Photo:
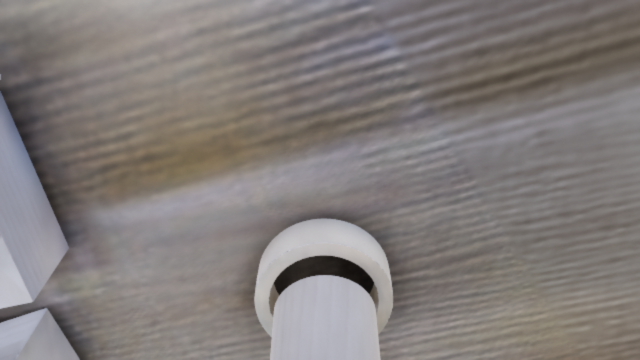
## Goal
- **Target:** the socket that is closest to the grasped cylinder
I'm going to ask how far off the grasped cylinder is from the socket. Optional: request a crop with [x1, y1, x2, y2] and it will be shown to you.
[240, 180, 420, 360]
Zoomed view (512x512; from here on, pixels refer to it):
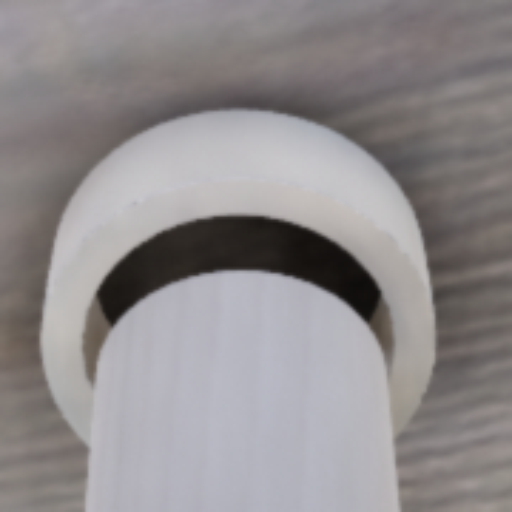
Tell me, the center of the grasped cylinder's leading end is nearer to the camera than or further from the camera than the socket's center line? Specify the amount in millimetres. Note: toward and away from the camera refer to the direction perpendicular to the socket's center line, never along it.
2.2 mm further
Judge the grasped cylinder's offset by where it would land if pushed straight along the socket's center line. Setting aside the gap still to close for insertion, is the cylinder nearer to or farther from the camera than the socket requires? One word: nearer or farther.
farther
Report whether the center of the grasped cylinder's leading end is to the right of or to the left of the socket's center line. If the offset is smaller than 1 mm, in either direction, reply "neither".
neither
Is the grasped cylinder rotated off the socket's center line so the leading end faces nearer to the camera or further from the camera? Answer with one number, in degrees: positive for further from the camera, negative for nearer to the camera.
-7
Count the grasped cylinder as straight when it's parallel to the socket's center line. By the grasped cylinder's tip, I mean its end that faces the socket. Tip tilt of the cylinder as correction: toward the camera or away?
As correction, the tip should be tilted 7° away from the camera.
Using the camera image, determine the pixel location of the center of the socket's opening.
(238, 348)
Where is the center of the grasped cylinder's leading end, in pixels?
(241, 381)
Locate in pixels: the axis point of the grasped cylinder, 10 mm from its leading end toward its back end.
(241, 451)
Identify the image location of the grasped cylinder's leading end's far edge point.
(240, 484)
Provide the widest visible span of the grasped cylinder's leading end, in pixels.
289
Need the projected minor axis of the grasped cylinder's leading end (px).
213
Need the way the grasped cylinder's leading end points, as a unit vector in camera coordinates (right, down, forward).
[0.00, -0.54, 0.84]
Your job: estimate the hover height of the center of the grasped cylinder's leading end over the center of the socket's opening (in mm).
2.9
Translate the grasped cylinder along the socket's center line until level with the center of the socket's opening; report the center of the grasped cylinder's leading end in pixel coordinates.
(241, 365)
